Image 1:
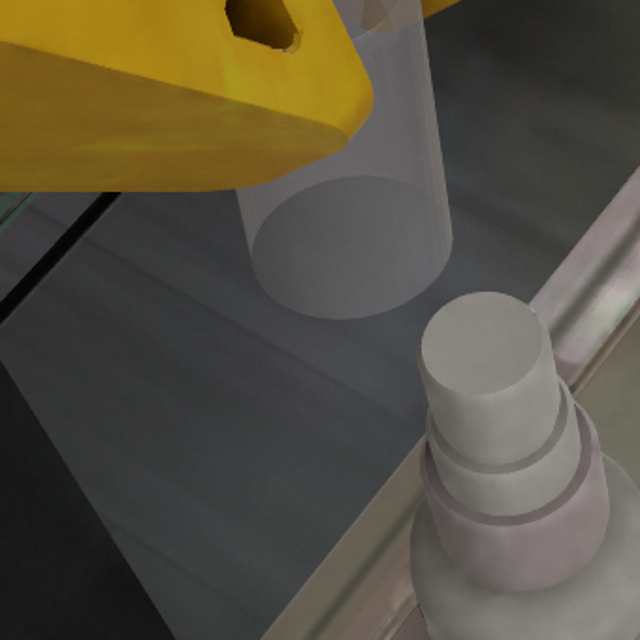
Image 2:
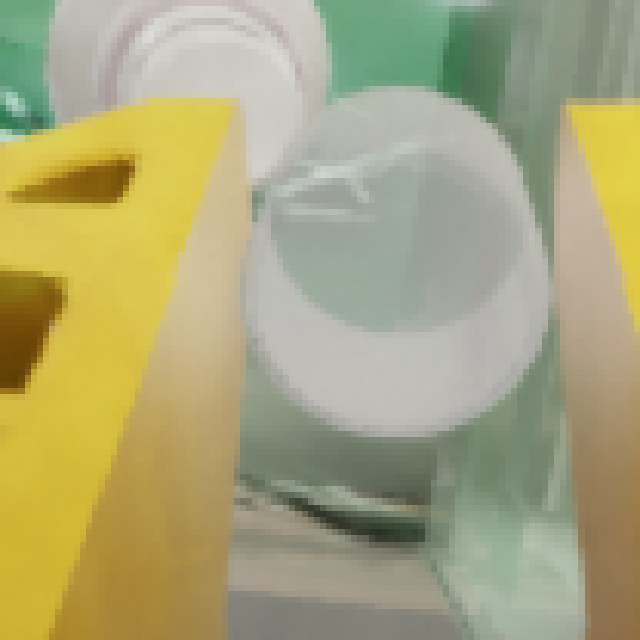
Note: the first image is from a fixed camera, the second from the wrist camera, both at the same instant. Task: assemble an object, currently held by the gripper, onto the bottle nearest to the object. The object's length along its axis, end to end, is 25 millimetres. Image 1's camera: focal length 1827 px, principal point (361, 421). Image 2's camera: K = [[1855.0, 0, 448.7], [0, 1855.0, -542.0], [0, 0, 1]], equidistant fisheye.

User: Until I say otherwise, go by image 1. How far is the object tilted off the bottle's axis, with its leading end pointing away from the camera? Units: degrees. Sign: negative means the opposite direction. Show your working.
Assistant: If it were straight, the object would be seen about 38° from end-on
It's seen about 46° from end-on
Its rear end leans 46 - 38 = 8° farther from the camera, so its leading end points closer to the camera
So: -8
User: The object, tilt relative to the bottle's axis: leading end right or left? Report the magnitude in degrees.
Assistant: 4° left
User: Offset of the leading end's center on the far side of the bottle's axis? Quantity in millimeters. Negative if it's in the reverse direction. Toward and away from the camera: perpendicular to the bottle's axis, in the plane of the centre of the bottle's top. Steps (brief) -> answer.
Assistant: Leading end at (351, 244), bottle at (482, 341)
Gap along the axis ≈ 25.9 mm
Pushed straight on, it lands at (400, 410)
Its miss has a component of 46.5 px closer to the camera
Scale that way ≈ 8.97 px/mm
Offset = 46.5 / 8.97 = 5.2 mm
So: -5.2
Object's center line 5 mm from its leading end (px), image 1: (343, 199)
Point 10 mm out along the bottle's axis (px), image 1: (469, 280)
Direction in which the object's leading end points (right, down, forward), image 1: [0.12, 0.64, 0.76]
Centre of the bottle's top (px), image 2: (221, 115)
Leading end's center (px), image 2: (398, 212)
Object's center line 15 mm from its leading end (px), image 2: (396, 259)
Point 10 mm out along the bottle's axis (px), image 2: (230, 128)
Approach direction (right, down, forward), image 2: [-0.18, 0.25, 0.95]
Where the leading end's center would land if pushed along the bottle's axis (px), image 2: (346, 163)
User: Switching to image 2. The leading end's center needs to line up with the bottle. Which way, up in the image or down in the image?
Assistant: Up
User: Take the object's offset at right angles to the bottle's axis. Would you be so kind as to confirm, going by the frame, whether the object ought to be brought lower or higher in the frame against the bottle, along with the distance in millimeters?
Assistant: Higher, 3.7 mm
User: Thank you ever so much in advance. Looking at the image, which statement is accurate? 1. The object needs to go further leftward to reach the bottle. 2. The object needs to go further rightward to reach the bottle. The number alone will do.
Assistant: 1
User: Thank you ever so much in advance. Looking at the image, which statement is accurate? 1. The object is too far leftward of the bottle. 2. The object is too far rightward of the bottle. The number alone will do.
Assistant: 2
